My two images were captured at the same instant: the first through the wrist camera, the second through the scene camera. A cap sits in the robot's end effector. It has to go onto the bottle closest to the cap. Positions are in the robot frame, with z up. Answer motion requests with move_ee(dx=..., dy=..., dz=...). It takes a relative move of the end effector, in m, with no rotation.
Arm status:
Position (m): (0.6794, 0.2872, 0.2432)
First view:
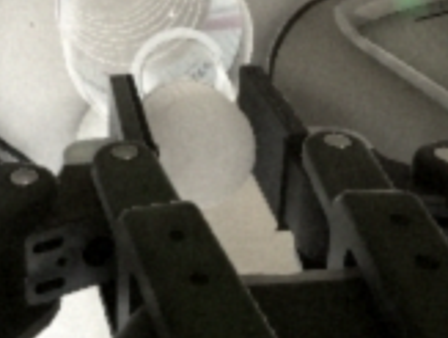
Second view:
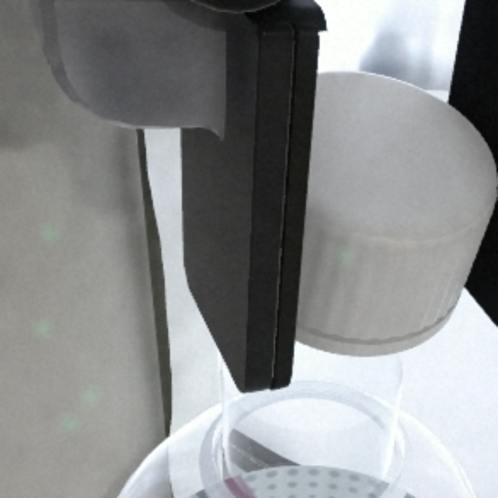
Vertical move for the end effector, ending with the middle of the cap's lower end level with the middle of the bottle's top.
move_ee(dx=0.0000, dy=0.0000, dz=-0.0119)

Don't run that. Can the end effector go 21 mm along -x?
move_ee(dx=-0.0210, dy=0.0000, dz=0.0000)
